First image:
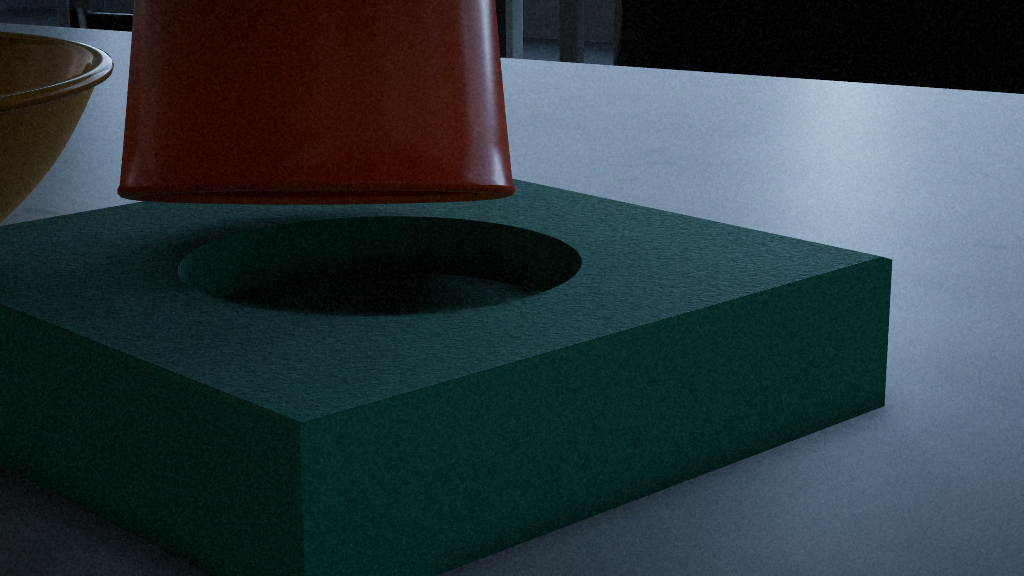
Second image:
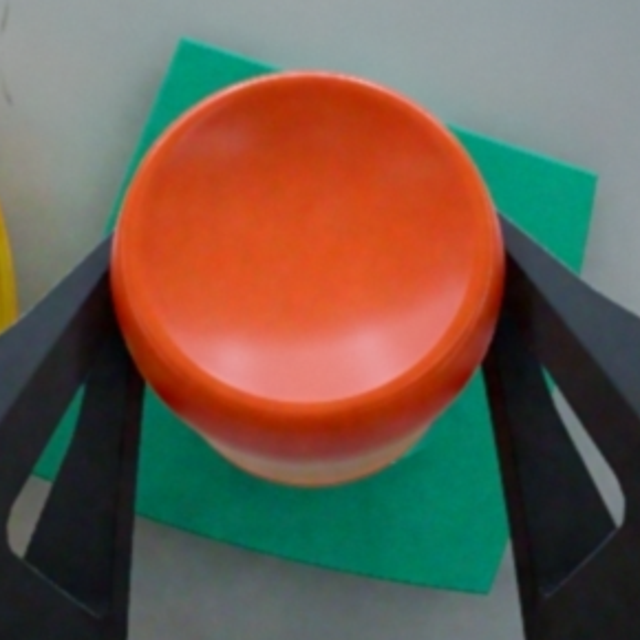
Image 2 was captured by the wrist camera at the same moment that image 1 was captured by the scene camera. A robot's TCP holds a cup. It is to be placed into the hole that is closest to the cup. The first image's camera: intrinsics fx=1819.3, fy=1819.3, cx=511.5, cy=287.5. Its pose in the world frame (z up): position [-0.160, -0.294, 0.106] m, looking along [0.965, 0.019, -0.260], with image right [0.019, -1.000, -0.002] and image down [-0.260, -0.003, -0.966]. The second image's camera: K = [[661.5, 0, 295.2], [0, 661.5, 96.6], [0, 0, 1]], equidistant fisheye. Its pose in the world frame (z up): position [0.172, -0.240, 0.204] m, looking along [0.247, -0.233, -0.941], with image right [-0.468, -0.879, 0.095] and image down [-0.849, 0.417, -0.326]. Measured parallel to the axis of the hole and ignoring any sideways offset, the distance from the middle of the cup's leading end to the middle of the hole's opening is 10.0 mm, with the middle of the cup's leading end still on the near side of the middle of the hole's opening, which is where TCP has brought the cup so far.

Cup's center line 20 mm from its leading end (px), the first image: (317, 85)
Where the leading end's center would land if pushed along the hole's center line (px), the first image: (320, 252)
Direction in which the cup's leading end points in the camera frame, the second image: [0.03, 0.52, 0.85]
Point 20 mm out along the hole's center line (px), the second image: (371, 345)
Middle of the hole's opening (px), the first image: (381, 260)
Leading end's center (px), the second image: (312, 347)
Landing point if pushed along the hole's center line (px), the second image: (307, 345)
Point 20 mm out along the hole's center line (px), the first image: (378, 148)
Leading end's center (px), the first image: (318, 198)
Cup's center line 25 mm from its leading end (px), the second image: (311, 327)
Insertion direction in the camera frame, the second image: [-0.10, 0.33, 0.94]
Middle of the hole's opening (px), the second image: (355, 342)
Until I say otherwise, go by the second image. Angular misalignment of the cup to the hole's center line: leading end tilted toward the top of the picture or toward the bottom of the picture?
Down
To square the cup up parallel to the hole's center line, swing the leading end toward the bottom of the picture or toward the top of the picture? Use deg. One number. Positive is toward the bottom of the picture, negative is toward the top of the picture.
-12
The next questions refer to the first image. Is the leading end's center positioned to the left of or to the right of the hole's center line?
Left
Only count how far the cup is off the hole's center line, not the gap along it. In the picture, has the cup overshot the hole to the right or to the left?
It has overshot to the left.
